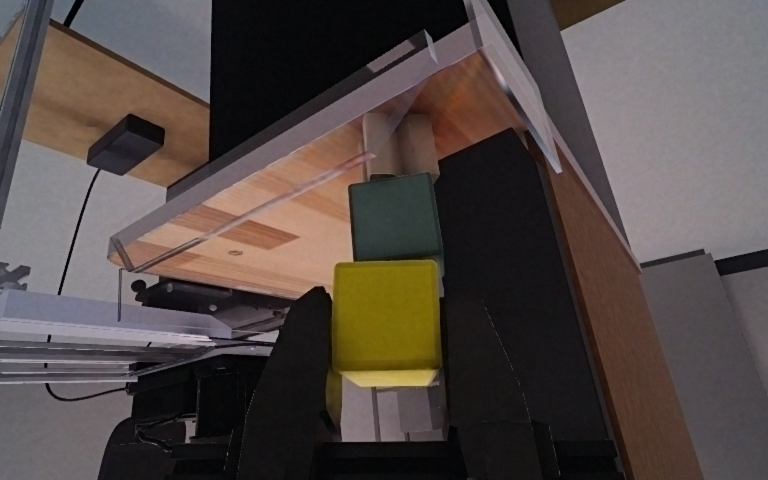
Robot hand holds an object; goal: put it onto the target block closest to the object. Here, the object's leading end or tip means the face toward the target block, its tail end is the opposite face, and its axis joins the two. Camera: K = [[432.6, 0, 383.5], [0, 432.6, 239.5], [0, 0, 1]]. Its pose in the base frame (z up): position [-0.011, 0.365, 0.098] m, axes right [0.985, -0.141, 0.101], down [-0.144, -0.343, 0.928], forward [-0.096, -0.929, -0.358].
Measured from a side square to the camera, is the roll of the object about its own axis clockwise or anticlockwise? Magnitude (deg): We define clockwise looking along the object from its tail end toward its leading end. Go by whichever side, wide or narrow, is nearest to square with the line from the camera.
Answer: anticlockwise, 2°
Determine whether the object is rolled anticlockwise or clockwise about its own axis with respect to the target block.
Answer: clockwise
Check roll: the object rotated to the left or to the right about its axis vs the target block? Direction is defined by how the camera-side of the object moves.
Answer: right
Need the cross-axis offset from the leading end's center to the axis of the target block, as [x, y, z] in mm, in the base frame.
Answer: [4.9, -2.8, 0.0]
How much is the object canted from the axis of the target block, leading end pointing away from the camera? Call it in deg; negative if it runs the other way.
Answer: +2
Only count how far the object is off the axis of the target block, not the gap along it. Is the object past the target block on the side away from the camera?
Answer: No
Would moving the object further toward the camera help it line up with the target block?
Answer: No
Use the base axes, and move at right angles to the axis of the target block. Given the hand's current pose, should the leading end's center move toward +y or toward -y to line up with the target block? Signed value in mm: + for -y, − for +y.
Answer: +2.8
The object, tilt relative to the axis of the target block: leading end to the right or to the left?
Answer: right
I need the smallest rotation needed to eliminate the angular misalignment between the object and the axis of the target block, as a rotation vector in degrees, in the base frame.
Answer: [2, 5, 0]
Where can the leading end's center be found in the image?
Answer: [389, 289]
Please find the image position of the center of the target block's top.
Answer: [402, 272]
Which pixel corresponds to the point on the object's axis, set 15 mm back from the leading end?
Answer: [390, 334]
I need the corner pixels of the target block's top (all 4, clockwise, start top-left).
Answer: [352, 265], [444, 252], [445, 277], [368, 288]
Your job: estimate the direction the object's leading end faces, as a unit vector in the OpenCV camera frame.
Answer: [-0.01, -0.92, 0.38]
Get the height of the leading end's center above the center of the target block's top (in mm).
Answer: 6.1 mm
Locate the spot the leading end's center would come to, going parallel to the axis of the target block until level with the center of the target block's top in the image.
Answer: [387, 271]
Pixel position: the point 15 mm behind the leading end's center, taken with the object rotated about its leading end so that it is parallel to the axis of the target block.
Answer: [394, 334]
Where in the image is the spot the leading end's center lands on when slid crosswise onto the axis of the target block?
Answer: [404, 289]
